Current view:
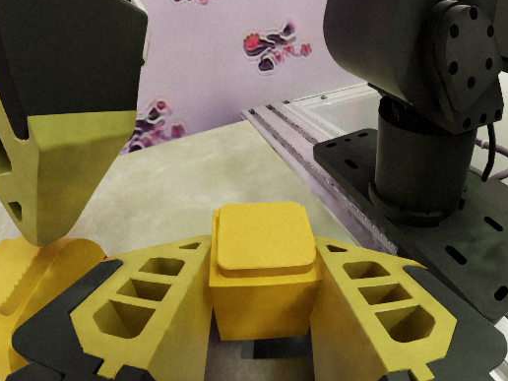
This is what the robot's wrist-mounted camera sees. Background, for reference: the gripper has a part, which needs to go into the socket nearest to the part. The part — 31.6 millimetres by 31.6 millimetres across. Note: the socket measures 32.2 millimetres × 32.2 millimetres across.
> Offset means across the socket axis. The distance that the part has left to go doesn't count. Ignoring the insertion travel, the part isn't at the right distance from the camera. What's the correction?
Bring it closer to the camera.
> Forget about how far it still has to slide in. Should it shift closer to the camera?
Yes
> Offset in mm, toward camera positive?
-8.7 mm
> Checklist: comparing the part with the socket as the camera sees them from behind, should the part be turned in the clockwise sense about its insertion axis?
Yes
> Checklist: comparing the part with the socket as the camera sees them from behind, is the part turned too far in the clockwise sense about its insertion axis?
No
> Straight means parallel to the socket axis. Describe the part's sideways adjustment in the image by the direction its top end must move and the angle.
Left, 9°
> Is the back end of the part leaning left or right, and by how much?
Right, 9°
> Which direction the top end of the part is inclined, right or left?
It is inclined to the right.
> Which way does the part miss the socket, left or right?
left
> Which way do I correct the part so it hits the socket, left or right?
right
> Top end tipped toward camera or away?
toward
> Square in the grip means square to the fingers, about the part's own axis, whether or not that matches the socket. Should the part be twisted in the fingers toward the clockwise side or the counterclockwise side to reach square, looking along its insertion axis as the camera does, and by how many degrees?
the clockwise side, 5 degrees
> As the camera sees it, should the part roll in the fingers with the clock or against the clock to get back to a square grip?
with the clock
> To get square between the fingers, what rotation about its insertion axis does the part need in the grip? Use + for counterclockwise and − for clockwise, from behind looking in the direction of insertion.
-5°
